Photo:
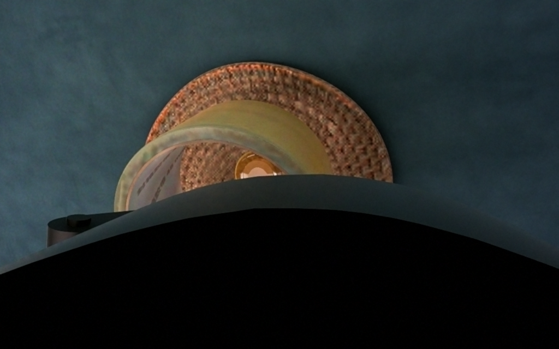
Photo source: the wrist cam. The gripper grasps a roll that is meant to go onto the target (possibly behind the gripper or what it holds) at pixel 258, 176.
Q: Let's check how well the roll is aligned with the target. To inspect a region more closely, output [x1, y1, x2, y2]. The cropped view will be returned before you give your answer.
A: [80, 10, 370, 300]
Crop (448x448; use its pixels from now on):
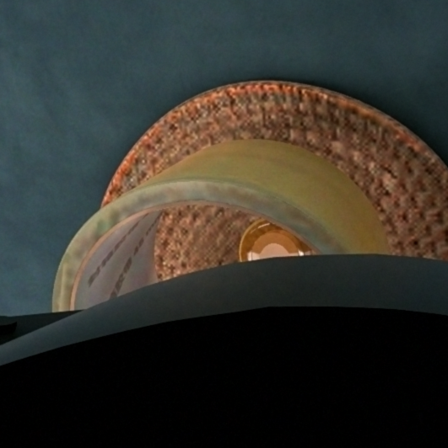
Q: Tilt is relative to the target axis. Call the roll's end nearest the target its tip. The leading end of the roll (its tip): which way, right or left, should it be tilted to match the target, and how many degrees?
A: Right, 3°
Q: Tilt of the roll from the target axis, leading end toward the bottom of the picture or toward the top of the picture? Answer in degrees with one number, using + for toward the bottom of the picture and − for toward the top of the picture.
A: -8
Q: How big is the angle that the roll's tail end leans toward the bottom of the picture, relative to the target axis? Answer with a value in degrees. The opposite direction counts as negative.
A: 8
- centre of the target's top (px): [274, 257]
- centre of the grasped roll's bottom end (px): [260, 268]
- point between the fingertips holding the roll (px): [373, 329]
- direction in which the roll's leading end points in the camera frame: [0.15, -0.37, 0.92]
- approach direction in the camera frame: [0.21, -0.23, 0.95]
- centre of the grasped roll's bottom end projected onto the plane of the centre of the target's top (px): [274, 257]
